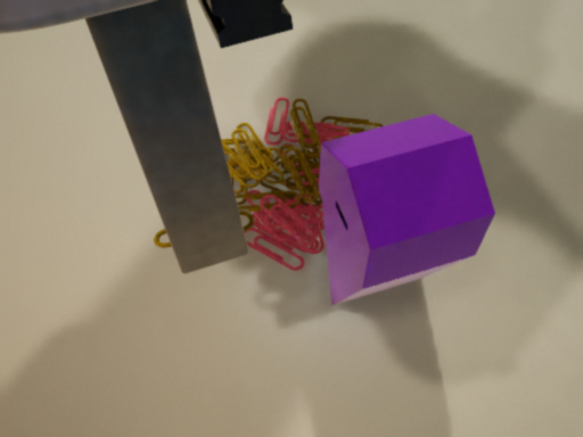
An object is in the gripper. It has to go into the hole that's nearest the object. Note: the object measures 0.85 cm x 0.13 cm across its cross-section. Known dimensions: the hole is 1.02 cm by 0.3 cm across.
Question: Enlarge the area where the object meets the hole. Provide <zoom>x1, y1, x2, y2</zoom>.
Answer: <zoom>220, 130, 370, 280</zoom>
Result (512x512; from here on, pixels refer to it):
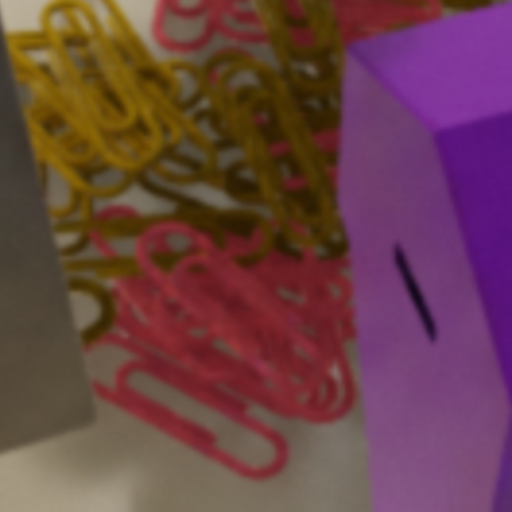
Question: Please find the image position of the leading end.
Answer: (116, 300)
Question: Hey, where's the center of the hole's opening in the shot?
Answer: (415, 292)
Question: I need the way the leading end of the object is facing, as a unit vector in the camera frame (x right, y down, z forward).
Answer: [0.95, -0.24, 0.18]
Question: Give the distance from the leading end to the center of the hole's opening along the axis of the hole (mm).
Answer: 25.0
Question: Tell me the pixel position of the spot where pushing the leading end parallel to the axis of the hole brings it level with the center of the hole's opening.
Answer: (388, 226)
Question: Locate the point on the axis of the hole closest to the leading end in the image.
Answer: (139, 370)
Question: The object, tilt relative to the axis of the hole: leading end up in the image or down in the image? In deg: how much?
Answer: 1 degree down
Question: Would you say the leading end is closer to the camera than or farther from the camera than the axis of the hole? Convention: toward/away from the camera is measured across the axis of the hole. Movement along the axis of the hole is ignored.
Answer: farther
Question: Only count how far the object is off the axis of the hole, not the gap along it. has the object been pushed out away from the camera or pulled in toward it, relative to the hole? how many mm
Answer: pushed out away from the camera, 2.7 mm
